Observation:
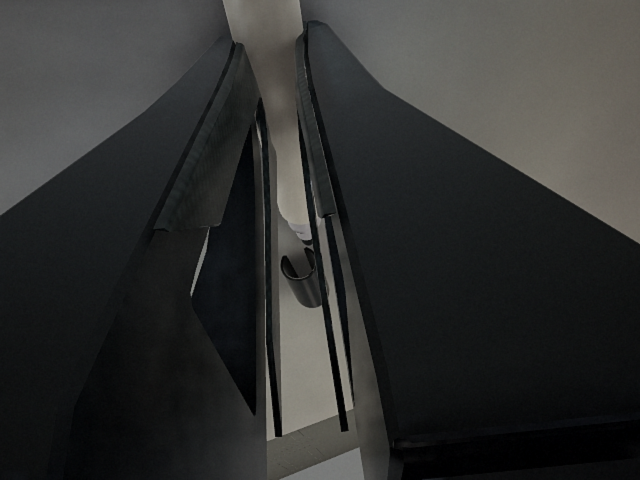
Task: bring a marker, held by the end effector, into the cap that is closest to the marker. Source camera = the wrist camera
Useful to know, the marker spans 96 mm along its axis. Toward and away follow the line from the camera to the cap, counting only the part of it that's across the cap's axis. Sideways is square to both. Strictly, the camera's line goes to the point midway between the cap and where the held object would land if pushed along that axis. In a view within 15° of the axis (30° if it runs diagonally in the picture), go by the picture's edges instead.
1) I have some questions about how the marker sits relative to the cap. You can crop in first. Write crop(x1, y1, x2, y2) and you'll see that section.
crop(240, 170, 370, 300)
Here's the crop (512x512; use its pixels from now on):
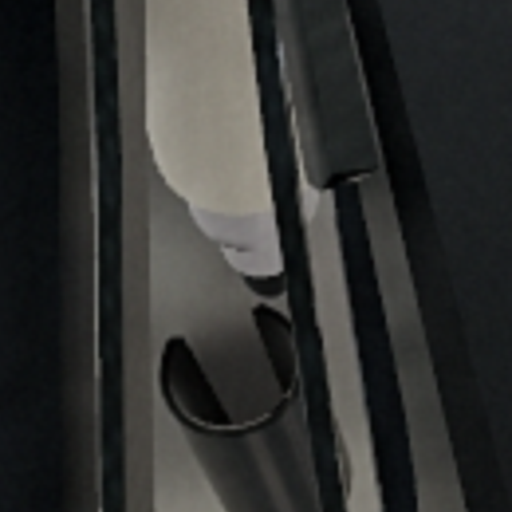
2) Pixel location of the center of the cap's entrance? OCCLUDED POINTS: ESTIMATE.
(231, 364)
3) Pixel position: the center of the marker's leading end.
(273, 292)
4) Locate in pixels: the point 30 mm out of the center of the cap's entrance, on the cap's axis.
(124, 141)
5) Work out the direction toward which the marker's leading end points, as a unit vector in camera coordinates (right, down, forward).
[0.07, 0.46, 0.88]
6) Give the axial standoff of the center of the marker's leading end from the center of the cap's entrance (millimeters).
2.9 mm
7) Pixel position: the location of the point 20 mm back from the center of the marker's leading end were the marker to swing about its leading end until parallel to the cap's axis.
(211, 142)
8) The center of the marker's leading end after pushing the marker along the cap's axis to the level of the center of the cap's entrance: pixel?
(281, 310)
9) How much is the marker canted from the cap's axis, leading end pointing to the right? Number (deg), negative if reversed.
-5
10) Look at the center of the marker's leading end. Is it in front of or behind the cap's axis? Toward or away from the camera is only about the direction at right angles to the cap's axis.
behind
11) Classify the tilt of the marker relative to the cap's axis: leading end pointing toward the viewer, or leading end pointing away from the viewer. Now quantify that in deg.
away, 2°
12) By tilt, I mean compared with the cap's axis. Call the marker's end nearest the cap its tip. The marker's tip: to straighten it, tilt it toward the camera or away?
Toward, by 2°.
